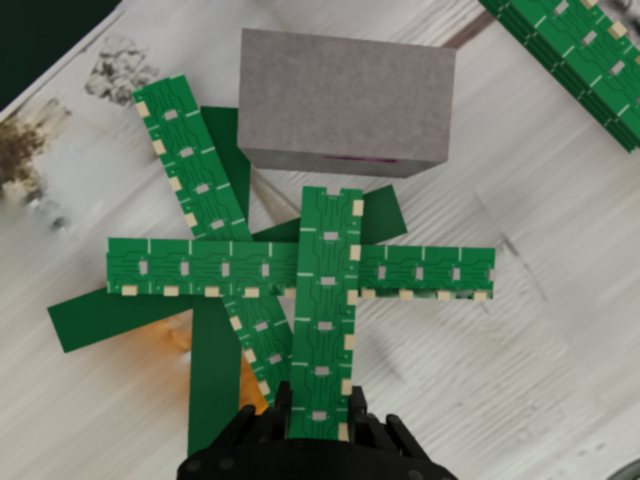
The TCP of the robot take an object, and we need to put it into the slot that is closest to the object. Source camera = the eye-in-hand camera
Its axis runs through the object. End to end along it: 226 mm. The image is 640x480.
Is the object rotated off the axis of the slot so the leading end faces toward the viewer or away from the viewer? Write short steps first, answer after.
If it were straight, the object would be seen about 83° from end-on
It's seen about 80° from end-on
Its back end leans 83 - 80 = 3° toward the viewer, so its leading end points away from the viewer
So: Away
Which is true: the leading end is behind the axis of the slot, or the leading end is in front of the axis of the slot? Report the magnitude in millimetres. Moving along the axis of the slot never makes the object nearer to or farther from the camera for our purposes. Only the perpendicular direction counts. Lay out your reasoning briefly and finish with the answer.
Leading end at (333, 187), slot at (360, 159)
Gap along the axis ≈ 11.5 mm
Pushed straight in, it lands at (334, 164)
Its miss has a component of 6.2 px away from the viewer
Scale that way ≈ 0.42 px/mm
Offset = 6.2 / 0.42 = 14.8 mm
So: Behind, 14.8 mm
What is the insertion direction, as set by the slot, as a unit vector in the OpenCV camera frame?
[0.06, -1.00, -0.05]
